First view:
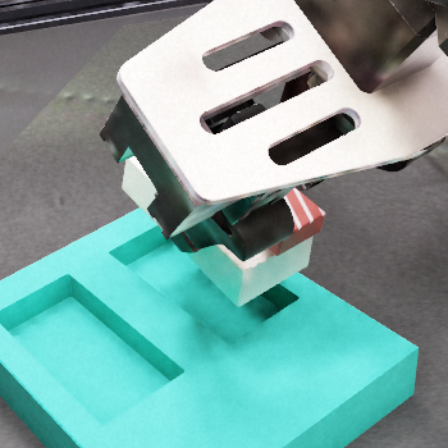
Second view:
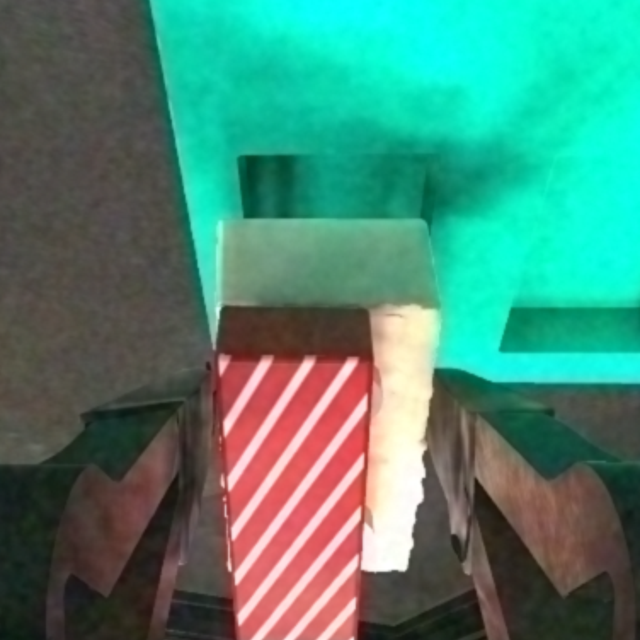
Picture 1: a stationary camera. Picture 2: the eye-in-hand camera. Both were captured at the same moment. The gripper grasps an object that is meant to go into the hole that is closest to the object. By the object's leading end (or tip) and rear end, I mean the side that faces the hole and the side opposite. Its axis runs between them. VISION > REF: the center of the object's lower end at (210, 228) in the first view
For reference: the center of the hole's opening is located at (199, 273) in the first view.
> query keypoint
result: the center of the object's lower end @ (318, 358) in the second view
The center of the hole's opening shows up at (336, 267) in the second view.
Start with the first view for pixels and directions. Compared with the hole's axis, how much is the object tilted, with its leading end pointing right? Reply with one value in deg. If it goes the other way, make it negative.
-9
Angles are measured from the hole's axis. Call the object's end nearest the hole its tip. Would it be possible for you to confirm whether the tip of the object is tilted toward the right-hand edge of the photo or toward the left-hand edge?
It is tilted toward the left-hand edge.
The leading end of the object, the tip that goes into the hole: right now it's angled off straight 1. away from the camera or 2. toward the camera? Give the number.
1
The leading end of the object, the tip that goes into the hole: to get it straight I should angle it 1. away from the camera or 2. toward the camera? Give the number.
2
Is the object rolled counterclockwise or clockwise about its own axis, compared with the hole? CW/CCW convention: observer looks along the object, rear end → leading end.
clockwise
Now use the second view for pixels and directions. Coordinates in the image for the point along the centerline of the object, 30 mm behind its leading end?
(320, 503)
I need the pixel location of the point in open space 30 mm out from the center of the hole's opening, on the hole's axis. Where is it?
(340, 401)
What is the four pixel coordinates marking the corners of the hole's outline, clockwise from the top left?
(236, 154), (442, 153), (412, 352), (258, 351)
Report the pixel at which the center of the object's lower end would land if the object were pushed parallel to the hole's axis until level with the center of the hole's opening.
(317, 258)
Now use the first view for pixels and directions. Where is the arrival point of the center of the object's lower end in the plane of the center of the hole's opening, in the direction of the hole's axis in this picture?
(212, 273)
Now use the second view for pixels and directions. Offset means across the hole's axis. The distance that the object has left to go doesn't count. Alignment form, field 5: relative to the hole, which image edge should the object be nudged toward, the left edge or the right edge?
Right edge
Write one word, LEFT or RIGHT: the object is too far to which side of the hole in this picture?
LEFT
